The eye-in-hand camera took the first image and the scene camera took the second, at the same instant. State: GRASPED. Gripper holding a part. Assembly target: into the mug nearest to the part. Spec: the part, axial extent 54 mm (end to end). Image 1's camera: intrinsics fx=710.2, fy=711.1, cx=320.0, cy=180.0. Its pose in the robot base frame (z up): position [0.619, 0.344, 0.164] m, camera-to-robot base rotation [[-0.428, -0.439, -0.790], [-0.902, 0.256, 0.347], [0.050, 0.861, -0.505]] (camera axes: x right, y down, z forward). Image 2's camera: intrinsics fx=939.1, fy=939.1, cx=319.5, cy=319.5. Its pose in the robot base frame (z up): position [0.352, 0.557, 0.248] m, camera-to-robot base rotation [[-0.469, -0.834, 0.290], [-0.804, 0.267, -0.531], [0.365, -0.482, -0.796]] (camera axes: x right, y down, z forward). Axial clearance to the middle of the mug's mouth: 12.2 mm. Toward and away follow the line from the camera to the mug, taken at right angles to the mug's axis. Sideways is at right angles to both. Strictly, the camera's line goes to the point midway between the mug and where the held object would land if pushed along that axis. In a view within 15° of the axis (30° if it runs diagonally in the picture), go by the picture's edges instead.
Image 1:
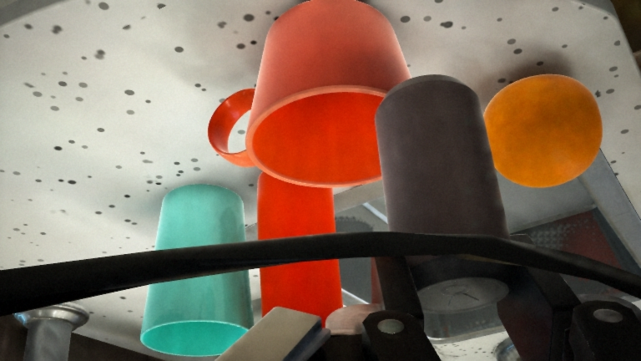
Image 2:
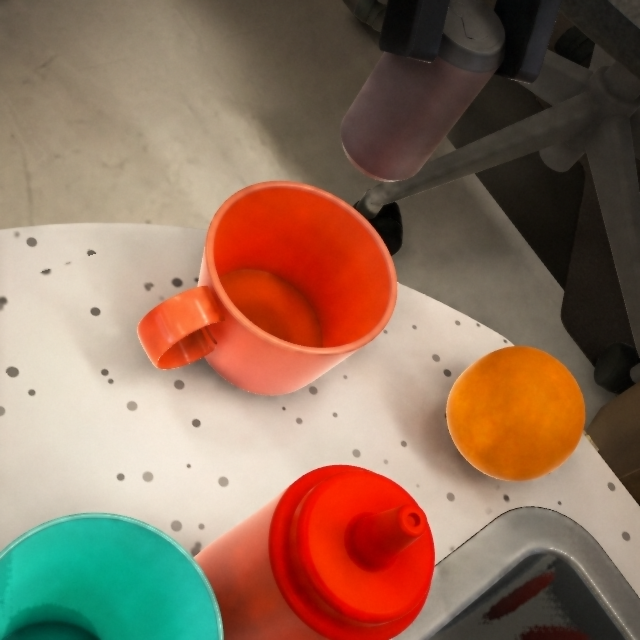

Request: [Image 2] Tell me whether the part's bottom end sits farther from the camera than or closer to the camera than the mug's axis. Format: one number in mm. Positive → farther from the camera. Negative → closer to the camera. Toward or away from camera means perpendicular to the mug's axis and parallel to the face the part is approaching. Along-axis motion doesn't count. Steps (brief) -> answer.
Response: Image 2: leading end at [376, 150], mug at [304, 264]
Image 1: leading end at [425, 101], mug at [337, 143]
Let g be the gap along the axis, d the offset away from image 2's camera, and s the offset to the right in image 2
s ≈ -0.8 mm
In image 2 it looks 40.6 mm out along the axis: 0.64 g + 0.77 d = 40.6
In image 1 it looks -9.1 mm out along the axis: 0.84 g - 0.45 d + 0.31 s = -9.1
Solving: g = 12.3 mm, d = 42.5 mm
Final answer: 42.5

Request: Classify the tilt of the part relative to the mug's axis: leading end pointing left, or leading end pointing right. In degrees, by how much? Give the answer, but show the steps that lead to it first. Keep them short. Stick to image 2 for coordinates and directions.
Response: Leading end at [376, 150]
50 mm back along its center line: [459, 31]
If it were straight, that would be at [456, 30]
The difference has a component of 2.9 px right
At about 3.86 px/mm, that's 2.9 / 3.86 = 0.8 mm
Its rear end leans asin(0.8 / 50) = 1° that way, so its leading end points left
Final answer: 1° left
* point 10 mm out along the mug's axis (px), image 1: [339, 170]
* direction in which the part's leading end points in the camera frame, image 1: [-0.07, -0.86, 0.50]
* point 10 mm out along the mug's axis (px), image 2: [317, 245]
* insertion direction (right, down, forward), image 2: [-0.37, 0.48, 0.80]
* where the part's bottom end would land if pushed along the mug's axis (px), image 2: [360, 175]
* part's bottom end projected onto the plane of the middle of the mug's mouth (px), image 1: [419, 65]

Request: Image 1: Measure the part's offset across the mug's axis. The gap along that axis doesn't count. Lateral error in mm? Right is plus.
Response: 26.1 mm

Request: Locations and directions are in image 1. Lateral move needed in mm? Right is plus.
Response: -26.1 mm
